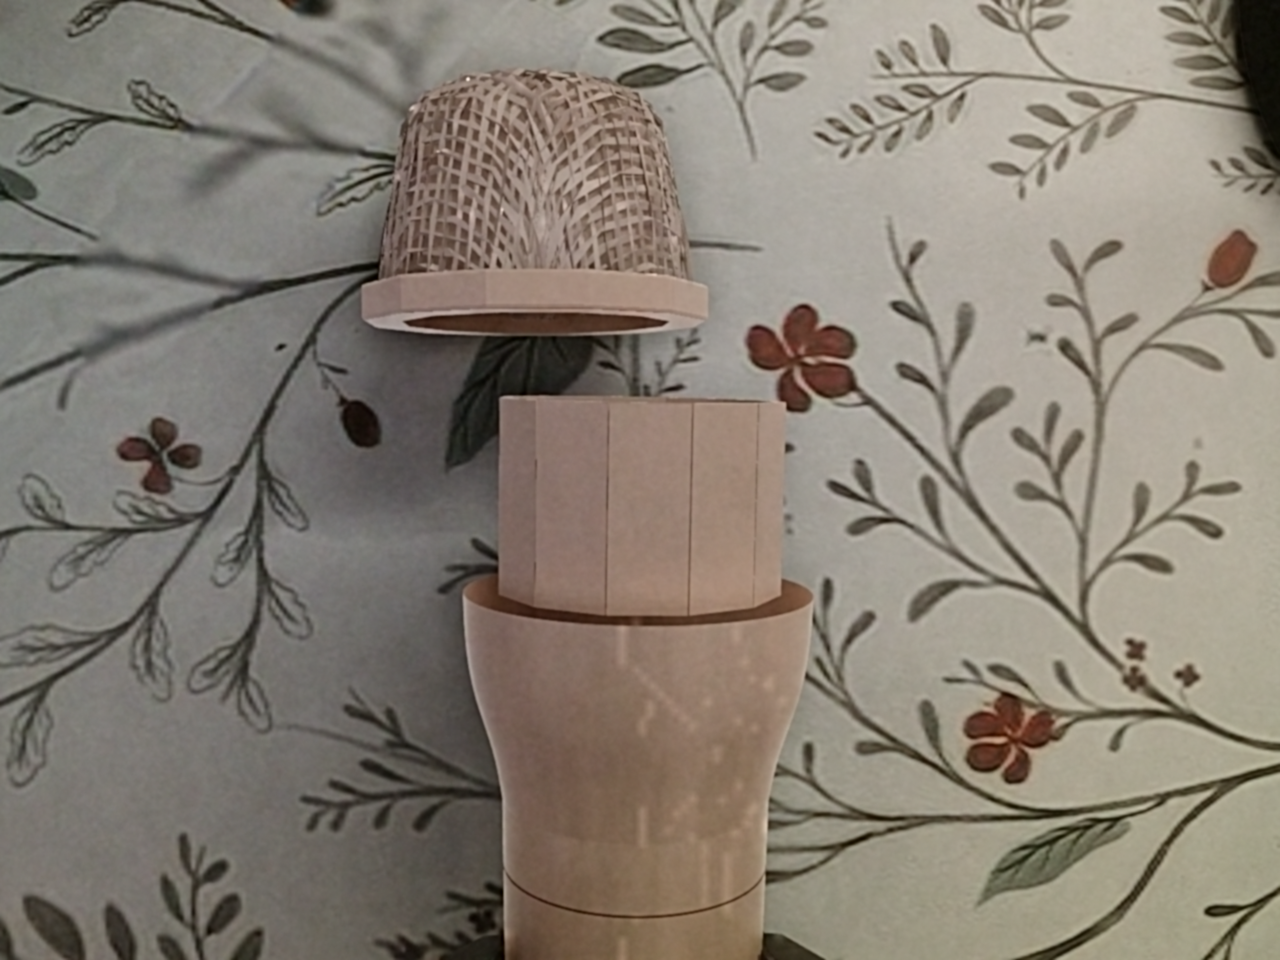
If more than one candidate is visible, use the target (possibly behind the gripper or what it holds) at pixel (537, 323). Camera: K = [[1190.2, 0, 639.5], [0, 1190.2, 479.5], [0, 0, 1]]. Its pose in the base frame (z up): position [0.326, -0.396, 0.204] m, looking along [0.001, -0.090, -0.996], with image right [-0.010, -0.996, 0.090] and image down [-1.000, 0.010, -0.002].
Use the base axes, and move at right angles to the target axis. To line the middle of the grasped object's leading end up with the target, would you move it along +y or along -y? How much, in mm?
13.2 mm +y
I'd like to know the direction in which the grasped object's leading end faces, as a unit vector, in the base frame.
[1.00, -0.02, 0.09]
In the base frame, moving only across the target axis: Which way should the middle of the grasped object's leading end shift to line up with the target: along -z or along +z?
-z
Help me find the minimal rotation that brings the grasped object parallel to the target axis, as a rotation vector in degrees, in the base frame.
[0, 2, 1]
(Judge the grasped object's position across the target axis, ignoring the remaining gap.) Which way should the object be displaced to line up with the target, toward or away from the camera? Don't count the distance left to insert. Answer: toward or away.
away
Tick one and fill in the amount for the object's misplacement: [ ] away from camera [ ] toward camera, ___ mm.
Toward camera, 25.4 mm
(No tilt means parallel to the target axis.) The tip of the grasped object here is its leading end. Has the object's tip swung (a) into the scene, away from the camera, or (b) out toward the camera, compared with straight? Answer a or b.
b
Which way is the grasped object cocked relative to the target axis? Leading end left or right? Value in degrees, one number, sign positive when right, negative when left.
1
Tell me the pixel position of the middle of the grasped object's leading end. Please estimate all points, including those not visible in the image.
[641, 399]
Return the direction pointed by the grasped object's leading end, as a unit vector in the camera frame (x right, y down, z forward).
[0.02, -1.00, -0.09]
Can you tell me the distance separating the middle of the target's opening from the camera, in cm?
18.0 cm
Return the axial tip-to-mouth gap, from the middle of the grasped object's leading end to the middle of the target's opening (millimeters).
11.7
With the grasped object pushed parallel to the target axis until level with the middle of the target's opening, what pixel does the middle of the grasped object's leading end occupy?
[641, 307]
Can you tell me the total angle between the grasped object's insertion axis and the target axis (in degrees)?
2
